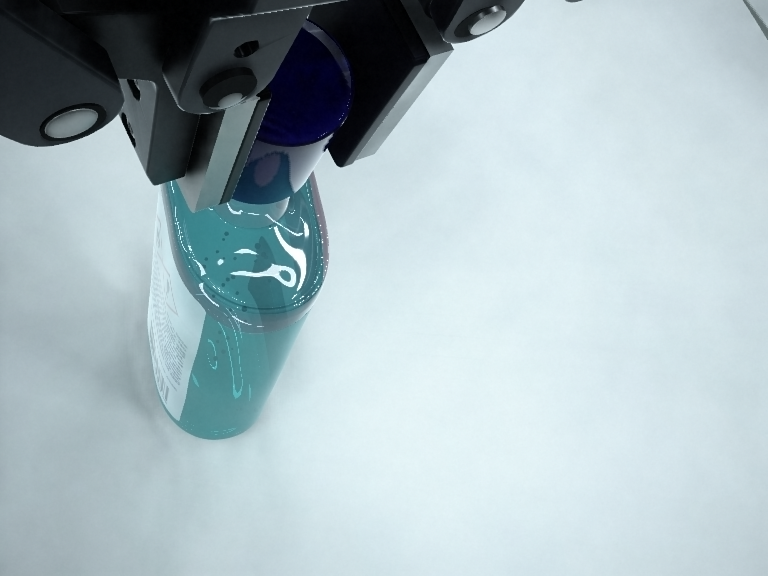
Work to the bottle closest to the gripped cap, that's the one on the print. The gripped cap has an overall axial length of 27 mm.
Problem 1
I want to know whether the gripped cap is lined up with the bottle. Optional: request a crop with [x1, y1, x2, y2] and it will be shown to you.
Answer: [70, 0, 420, 350]
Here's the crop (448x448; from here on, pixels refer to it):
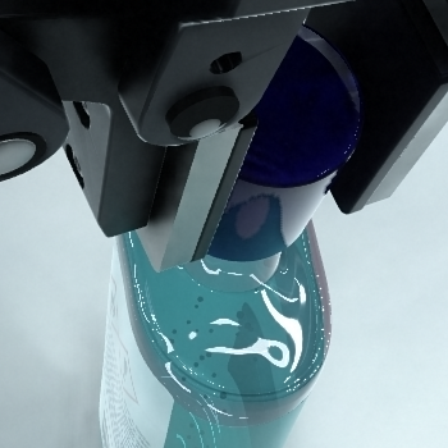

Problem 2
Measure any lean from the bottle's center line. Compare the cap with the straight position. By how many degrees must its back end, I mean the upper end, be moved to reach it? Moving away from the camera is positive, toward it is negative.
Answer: +11°

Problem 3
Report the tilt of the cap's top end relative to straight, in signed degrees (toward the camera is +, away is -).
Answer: +11°

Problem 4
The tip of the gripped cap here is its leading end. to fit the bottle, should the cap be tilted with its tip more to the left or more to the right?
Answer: right

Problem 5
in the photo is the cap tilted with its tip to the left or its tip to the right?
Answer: left

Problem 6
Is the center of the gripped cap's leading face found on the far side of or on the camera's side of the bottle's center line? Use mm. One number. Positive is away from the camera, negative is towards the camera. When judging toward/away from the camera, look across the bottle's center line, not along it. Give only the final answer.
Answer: 2.0

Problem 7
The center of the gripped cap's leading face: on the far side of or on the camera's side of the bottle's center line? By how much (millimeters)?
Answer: 2.0 mm to the far side

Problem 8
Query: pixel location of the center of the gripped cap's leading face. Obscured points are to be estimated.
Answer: [235, 189]

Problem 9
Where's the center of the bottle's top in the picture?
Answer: [229, 249]

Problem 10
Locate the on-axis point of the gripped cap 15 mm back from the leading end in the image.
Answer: [254, 141]

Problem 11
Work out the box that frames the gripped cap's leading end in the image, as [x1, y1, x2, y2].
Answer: [155, 118, 311, 262]

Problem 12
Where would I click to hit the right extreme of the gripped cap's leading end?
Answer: [310, 211]

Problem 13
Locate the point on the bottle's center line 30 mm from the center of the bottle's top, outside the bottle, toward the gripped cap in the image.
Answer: [260, 122]

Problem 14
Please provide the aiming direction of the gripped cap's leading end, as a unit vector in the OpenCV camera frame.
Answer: [-0.31, 0.26, 0.92]

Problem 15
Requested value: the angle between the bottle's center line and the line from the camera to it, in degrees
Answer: 33

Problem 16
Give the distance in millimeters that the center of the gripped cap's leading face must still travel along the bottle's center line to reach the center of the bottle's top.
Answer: 12.4 mm

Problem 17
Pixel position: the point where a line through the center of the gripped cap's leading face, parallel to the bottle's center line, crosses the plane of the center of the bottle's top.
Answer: [224, 237]

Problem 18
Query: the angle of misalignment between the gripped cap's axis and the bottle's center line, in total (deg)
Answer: 11
